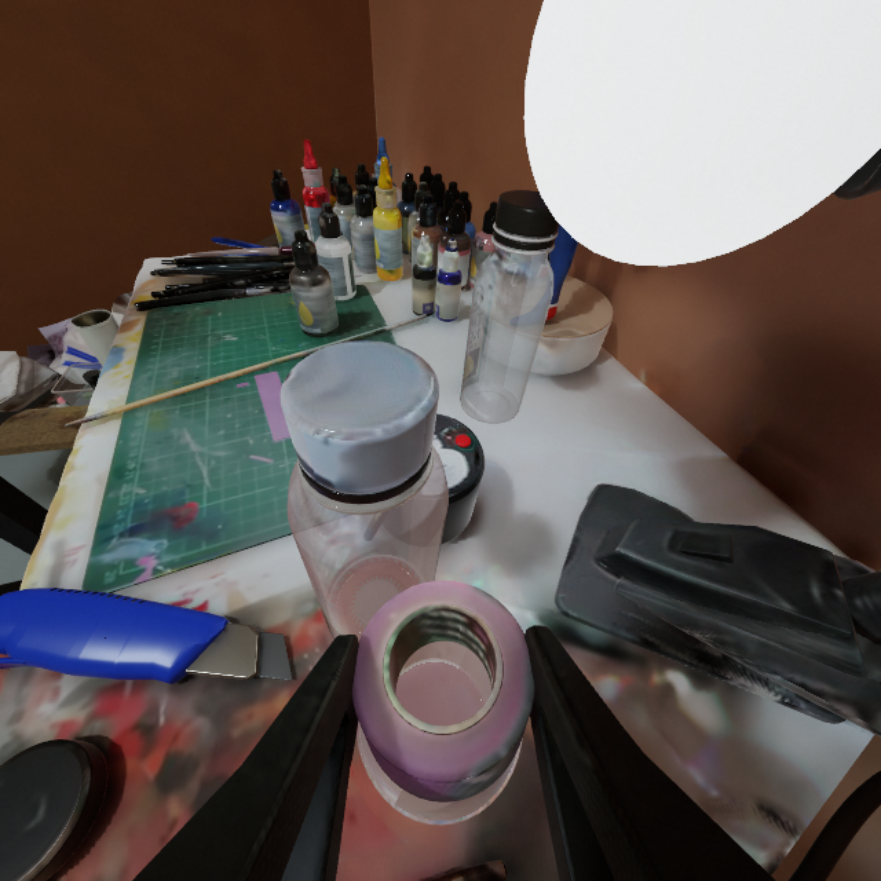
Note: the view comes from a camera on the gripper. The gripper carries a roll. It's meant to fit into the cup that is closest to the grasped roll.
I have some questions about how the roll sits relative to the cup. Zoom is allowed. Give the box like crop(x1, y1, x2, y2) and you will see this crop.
crop(240, 431, 690, 881)
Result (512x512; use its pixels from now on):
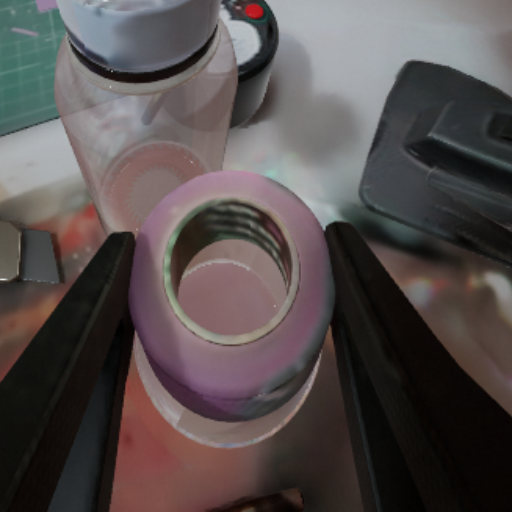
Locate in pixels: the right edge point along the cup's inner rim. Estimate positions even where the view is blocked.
[320, 312]
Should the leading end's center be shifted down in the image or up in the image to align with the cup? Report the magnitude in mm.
Up, 0.5 mm
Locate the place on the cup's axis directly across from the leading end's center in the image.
[236, 292]
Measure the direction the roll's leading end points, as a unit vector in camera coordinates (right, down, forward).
[0.02, 0.81, 0.59]
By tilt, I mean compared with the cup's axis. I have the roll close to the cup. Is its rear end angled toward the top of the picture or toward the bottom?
Top
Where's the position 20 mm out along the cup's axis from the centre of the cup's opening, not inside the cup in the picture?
[233, 301]
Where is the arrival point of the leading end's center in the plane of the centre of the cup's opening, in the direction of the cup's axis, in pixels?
[225, 313]
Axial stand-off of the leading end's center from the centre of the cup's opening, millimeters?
Unclear from nearly end-on: roughly 27 to 42 mm. A look from the side would settle it.
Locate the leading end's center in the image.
[232, 295]
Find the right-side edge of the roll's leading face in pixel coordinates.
[324, 293]
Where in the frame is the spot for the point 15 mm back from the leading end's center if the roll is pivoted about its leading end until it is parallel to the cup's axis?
[236, 282]
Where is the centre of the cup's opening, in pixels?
[228, 311]
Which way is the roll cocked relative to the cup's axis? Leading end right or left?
Right
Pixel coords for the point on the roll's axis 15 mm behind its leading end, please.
[231, 265]
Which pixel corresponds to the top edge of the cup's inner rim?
[228, 213]
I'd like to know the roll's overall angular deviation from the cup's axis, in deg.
13 deg
